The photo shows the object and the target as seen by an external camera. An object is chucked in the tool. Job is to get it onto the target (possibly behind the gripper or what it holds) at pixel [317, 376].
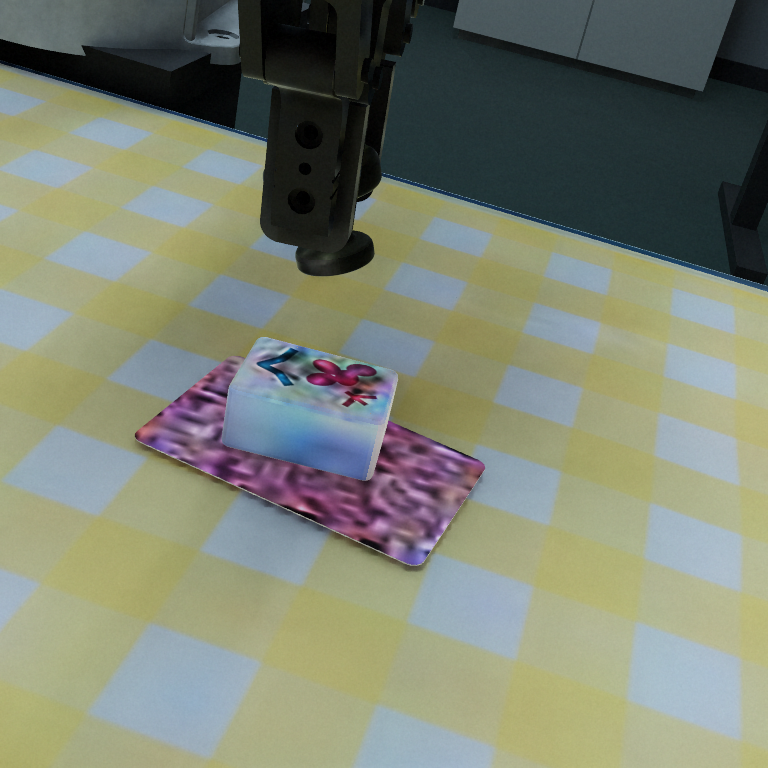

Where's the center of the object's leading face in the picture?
(335, 261)
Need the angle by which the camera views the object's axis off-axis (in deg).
68
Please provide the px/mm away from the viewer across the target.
1.9
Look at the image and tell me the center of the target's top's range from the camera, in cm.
29.4 cm
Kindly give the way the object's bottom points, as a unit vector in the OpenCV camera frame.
[0.13, 0.87, 0.48]
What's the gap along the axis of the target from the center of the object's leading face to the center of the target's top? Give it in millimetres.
31 mm
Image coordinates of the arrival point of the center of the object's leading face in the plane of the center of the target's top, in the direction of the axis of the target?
(316, 360)
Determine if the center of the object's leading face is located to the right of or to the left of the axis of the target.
left
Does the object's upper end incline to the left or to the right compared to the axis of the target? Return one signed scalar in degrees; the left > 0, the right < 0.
19
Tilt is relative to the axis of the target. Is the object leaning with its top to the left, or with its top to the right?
Top to the left
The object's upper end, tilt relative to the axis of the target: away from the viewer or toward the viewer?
away
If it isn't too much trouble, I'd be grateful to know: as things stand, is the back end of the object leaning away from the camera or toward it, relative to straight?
Away
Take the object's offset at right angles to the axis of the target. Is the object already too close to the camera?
No
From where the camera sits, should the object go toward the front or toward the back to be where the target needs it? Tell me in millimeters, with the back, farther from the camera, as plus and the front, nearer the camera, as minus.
-8 mm
